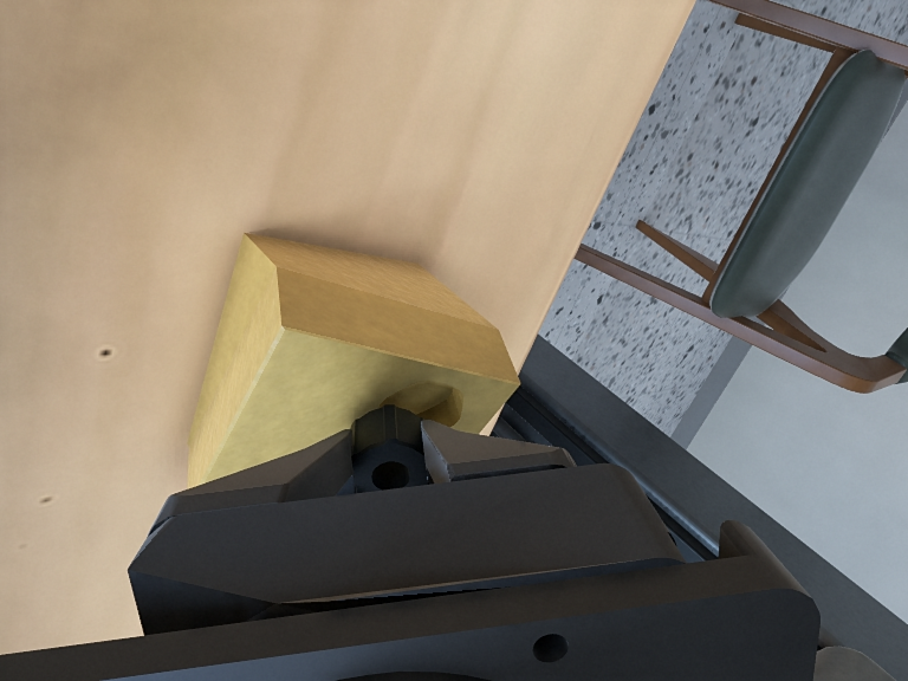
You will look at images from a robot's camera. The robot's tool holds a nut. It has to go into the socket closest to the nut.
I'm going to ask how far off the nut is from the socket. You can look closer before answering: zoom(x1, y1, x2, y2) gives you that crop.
zoom(240, 310, 520, 590)
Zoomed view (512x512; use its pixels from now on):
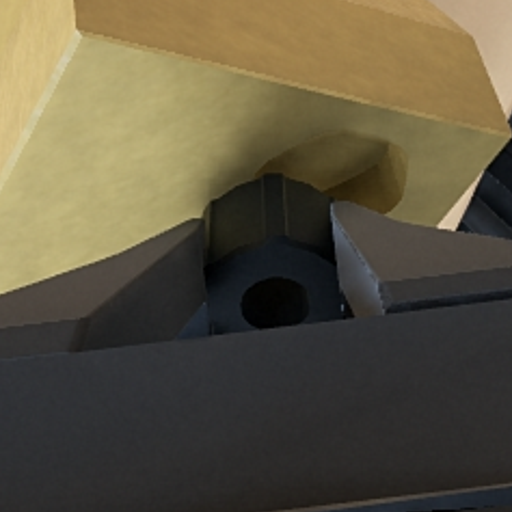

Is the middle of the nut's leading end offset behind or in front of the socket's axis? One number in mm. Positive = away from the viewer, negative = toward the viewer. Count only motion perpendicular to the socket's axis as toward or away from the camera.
1

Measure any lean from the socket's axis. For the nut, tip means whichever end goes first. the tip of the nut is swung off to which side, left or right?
right

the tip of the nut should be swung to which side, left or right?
left

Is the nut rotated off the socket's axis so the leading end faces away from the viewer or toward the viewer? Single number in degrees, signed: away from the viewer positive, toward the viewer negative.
16

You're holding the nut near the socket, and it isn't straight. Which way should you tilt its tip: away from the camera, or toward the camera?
toward
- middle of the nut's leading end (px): (272, 231)
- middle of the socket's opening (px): (330, 187)
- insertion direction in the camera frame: [-0.23, -0.69, 0.69]
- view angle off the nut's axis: 37°
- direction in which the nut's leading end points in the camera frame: [-0.11, -0.49, 0.86]
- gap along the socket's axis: 5 mm
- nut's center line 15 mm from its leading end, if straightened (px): (291, 318)
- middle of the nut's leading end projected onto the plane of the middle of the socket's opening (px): (267, 206)
